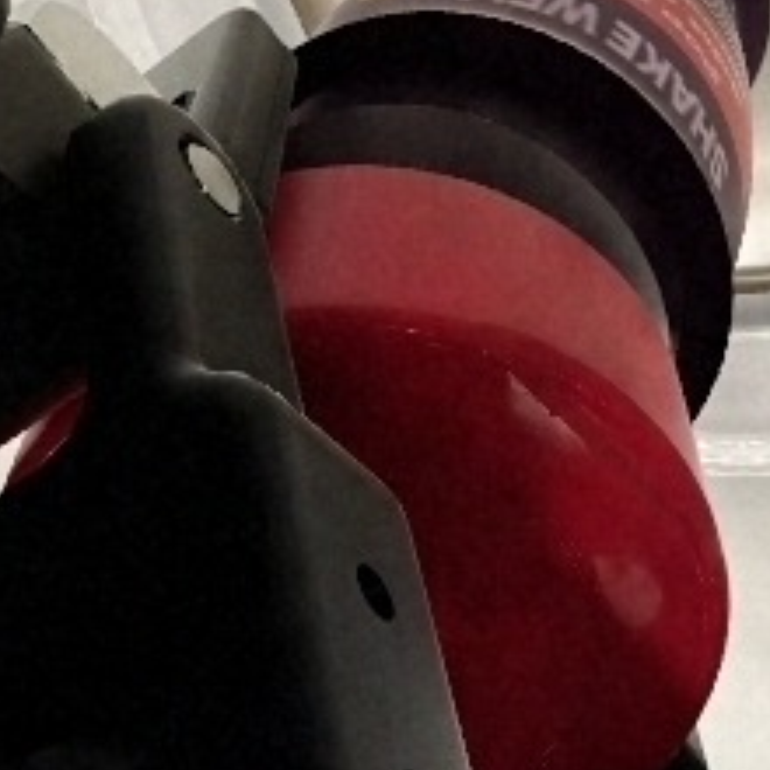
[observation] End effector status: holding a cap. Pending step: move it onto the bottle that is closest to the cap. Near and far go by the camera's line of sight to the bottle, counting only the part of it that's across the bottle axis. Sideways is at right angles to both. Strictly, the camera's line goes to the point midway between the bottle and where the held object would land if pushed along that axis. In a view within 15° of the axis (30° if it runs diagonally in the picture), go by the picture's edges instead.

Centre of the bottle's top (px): (417, 348)
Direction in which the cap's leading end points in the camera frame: [0.01, -0.52, 0.85]
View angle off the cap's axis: 34°
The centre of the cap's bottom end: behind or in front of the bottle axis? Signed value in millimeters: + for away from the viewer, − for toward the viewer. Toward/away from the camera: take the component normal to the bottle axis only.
+4
